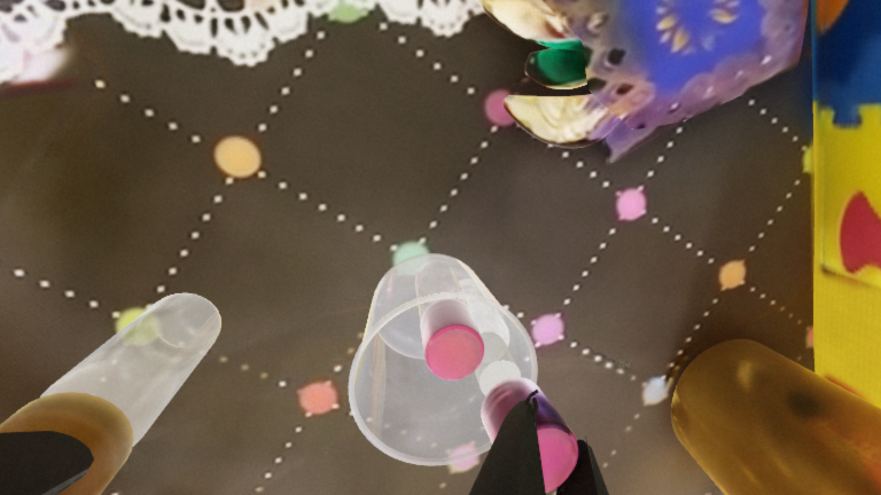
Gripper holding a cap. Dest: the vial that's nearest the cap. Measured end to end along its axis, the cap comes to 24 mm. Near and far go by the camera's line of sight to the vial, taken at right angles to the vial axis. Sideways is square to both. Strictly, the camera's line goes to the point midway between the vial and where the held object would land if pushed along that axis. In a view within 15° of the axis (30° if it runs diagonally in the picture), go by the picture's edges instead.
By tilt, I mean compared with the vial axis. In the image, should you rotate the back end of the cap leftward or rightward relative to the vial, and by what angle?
Leftward, 4°
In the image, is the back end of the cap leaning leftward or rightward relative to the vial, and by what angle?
Rightward, 4°
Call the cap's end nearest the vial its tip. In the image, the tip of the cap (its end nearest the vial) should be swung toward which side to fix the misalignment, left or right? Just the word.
right
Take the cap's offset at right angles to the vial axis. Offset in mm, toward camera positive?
2 mm
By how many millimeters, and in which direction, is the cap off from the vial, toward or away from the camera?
2 mm toward the camera
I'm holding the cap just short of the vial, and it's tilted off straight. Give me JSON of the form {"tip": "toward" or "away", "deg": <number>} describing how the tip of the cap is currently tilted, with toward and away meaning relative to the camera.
{"tip": "away", "deg": 2}
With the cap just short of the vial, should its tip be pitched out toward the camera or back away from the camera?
Out toward the camera
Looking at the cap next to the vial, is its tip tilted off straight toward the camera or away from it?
Its tip is tilted off away from the camera.
